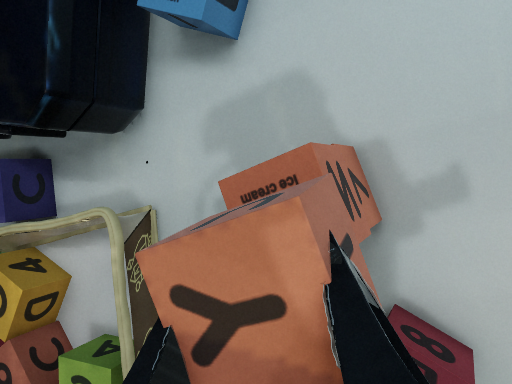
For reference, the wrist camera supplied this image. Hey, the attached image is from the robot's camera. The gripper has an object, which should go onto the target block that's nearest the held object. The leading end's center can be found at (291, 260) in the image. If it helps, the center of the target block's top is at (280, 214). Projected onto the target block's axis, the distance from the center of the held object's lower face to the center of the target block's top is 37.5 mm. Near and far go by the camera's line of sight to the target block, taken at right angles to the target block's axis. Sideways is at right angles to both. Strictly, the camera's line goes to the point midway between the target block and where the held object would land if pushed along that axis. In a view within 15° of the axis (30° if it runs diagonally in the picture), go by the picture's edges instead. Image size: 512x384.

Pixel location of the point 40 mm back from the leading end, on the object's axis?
(256, 302)

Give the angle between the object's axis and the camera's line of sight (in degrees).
22°

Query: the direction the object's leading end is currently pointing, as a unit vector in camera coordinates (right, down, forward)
[0.31, -0.15, 0.94]

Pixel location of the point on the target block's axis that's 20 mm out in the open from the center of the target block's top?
(262, 219)

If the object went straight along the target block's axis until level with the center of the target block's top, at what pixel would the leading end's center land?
(320, 243)

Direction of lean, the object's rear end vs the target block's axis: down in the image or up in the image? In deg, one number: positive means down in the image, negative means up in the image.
7

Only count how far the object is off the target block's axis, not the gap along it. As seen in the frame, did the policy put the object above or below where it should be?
Below

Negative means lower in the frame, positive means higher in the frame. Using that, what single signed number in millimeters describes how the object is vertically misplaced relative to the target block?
-18 mm

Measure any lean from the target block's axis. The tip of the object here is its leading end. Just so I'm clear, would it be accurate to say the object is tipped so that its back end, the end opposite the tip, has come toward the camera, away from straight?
Yes

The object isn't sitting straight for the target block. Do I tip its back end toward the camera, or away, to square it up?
Away

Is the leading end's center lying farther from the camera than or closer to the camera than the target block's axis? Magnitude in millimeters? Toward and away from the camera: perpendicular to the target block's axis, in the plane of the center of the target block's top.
closer, 12 mm
